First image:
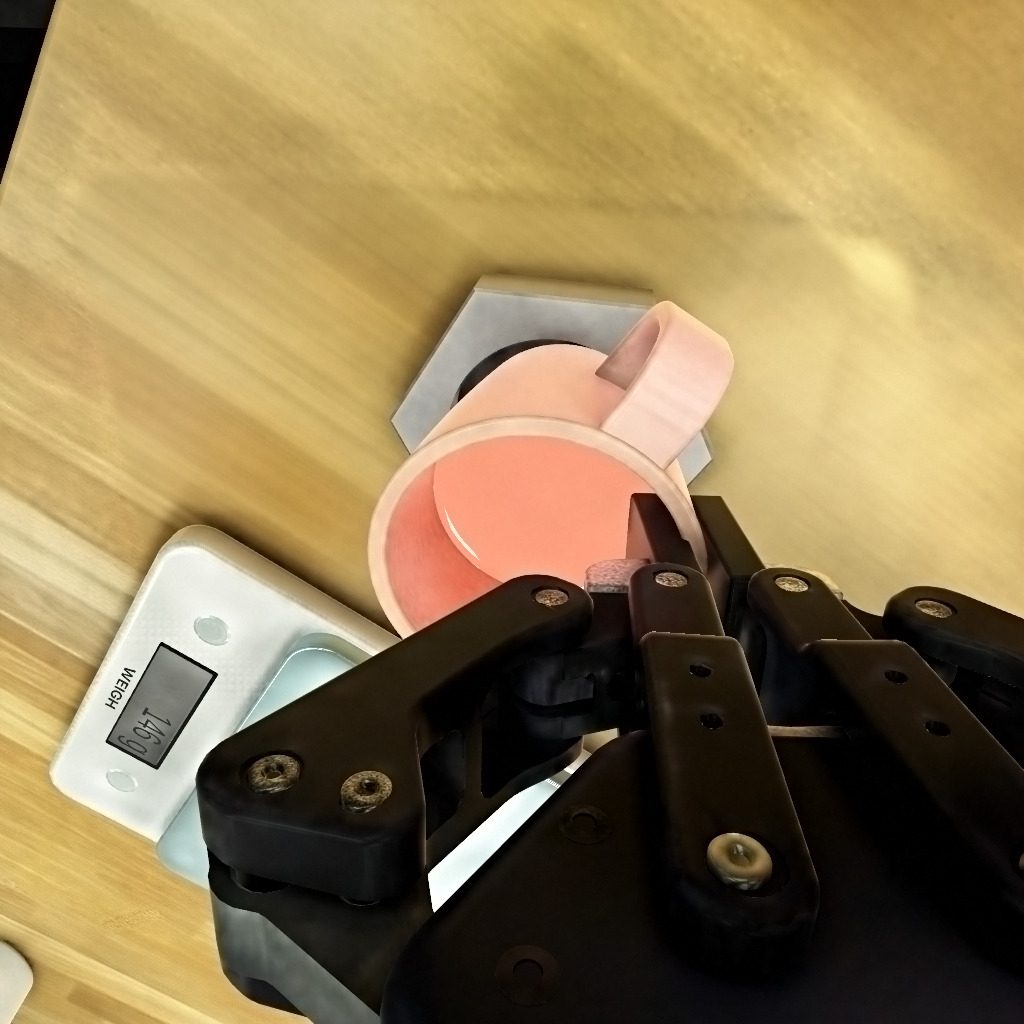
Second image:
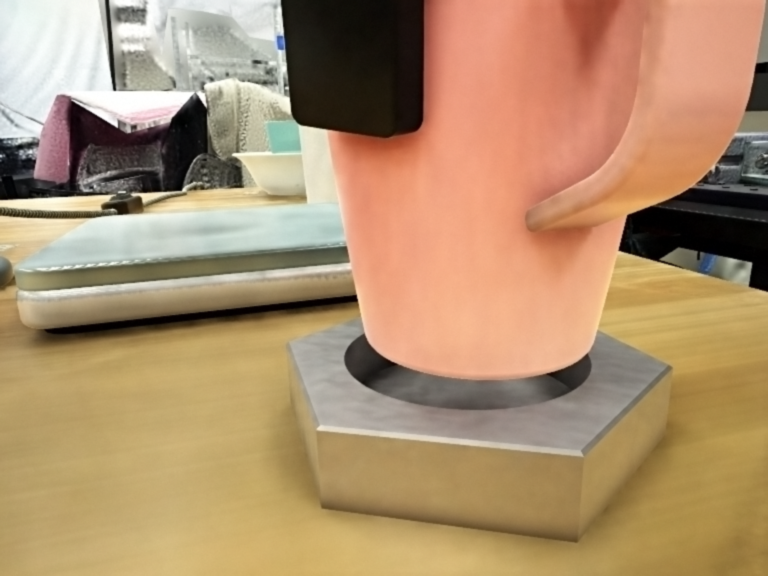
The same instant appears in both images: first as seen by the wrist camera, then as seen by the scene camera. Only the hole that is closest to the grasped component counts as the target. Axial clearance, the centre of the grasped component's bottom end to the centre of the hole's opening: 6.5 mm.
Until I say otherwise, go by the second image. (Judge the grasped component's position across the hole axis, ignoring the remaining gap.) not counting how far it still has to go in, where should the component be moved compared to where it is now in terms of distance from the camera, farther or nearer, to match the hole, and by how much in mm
farther, 6 mm
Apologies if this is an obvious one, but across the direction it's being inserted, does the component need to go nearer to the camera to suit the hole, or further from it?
further
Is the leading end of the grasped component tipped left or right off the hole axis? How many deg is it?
0°
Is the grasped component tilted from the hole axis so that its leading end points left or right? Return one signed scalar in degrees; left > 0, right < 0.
0
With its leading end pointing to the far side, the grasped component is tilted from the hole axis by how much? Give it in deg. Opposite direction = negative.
0
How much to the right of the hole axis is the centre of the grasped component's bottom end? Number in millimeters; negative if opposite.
+3
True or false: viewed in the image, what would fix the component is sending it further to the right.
False
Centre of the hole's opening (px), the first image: (548, 439)
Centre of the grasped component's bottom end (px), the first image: (562, 431)
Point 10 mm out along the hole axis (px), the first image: (544, 455)
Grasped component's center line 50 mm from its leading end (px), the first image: (542, 531)
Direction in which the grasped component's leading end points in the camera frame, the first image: [0.14, -0.49, 0.86]
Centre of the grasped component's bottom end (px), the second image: (475, 335)
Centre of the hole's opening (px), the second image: (463, 352)
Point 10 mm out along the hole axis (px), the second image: (464, 310)
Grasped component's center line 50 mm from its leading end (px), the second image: (480, 88)
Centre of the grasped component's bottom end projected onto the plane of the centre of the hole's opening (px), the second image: (475, 363)
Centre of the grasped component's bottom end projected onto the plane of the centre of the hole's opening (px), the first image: (565, 421)
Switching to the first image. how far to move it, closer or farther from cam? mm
farther, 6 mm
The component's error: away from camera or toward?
Toward the camera.
